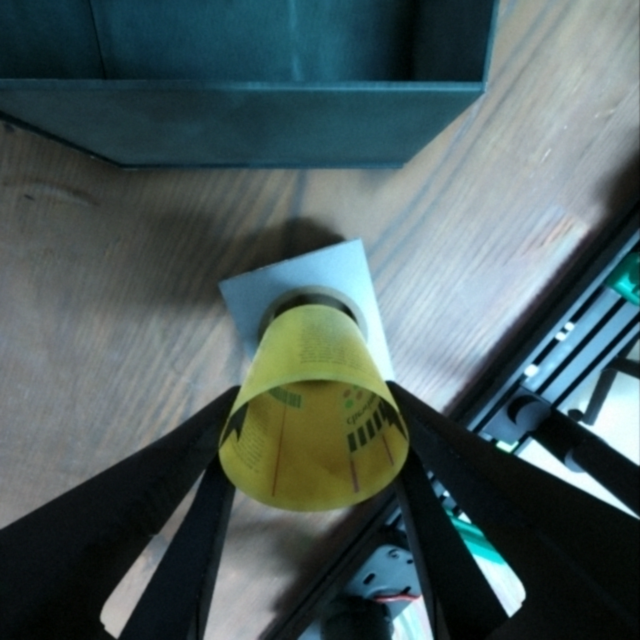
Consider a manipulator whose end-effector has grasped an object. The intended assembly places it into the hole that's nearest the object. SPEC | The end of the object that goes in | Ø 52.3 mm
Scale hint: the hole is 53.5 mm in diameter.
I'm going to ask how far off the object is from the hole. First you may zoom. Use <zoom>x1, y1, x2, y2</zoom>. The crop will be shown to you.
<zoom>190, 270, 440, 520</zoom>
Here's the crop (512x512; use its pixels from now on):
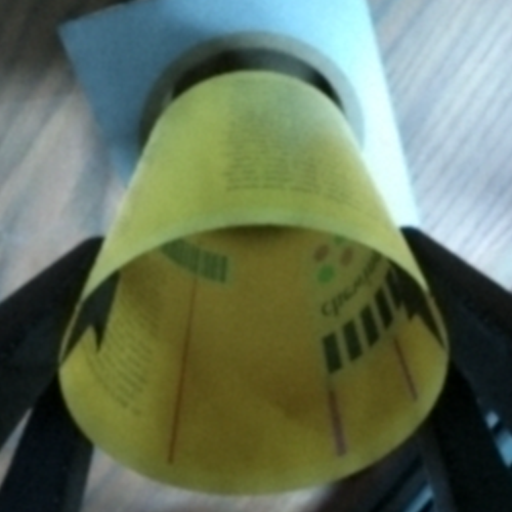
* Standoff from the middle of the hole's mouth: 10.6 mm
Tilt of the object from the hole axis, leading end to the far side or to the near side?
Near side
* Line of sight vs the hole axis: 20.7 deg
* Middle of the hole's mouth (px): (252, 140)
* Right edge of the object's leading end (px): (344, 155)
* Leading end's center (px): (251, 157)
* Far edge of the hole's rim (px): (253, 226)
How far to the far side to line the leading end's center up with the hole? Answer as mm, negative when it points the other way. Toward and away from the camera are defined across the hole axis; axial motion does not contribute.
-0.5
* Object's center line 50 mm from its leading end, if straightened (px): (251, 278)
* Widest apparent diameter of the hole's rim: 193 px
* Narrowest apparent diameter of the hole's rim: 176 px
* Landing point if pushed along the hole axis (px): (251, 142)
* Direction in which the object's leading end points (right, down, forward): [-0.04, -0.38, 0.92]
